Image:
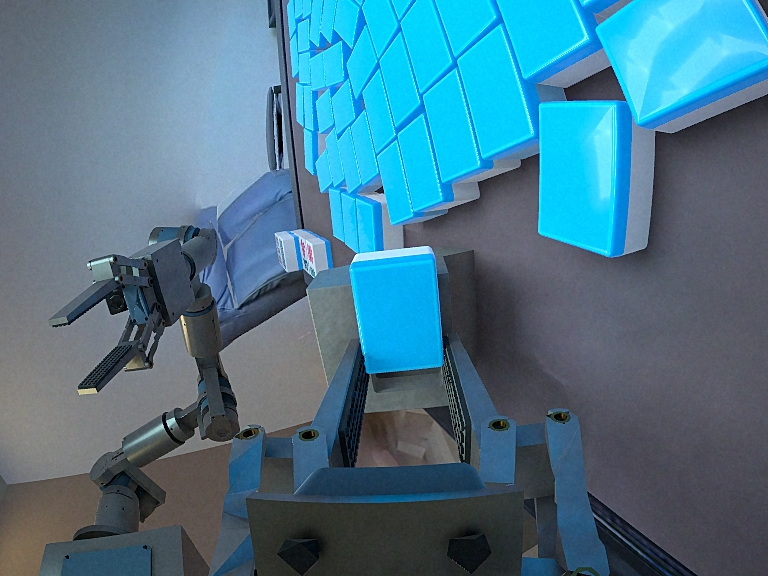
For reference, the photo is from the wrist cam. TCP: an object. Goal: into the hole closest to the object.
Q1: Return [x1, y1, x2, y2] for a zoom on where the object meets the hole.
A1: [190, 150, 490, 450]
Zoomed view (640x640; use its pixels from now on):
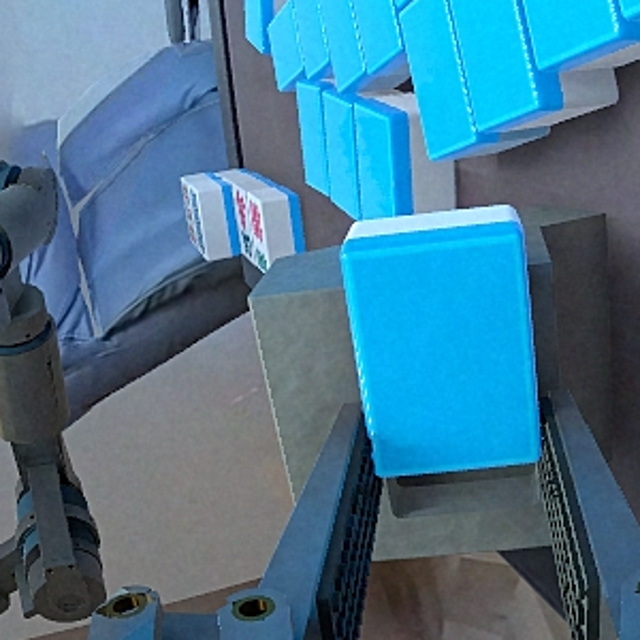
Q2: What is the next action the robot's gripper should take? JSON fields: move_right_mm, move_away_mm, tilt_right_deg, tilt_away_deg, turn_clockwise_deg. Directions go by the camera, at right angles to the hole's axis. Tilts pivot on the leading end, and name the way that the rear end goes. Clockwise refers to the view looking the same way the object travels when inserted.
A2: {"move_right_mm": 3.2, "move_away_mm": 26.5, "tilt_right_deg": -1, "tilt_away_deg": 2, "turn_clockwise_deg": -1}
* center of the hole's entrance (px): (454, 422)
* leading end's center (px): (445, 322)
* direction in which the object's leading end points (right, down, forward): [0.03, -0.29, 0.96]
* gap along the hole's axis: 2.4 mm
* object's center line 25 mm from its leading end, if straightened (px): (442, 366)
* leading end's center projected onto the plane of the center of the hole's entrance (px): (445, 318)
